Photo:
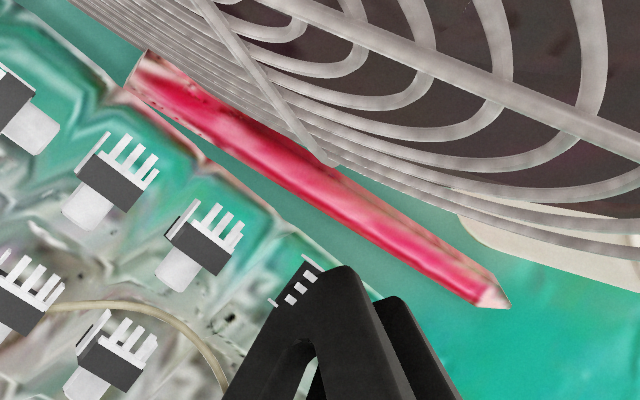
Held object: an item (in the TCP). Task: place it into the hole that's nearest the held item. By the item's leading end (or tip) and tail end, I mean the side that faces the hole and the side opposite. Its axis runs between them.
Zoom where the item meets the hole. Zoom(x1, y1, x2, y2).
zoom(110, 100, 410, 400)
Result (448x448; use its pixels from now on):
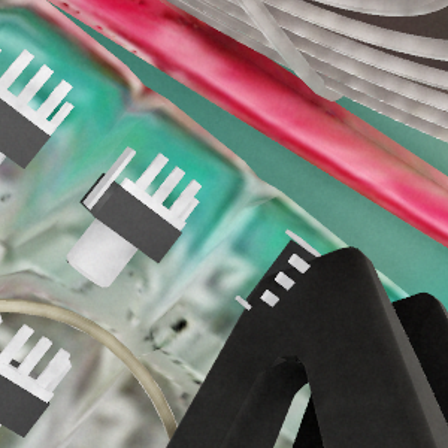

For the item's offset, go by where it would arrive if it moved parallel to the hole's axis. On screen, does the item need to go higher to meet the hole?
No

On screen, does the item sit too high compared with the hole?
Yes
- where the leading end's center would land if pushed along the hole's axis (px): (273, 273)
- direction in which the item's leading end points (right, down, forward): [-0.56, -0.29, 0.78]
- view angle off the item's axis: 41.1°

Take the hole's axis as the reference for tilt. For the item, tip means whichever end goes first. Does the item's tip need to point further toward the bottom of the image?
Yes

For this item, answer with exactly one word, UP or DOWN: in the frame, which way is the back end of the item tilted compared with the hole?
DOWN

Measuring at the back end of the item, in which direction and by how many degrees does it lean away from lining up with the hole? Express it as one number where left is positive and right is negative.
-10.4°
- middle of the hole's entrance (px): (258, 296)
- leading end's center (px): (279, 277)
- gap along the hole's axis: 2 mm
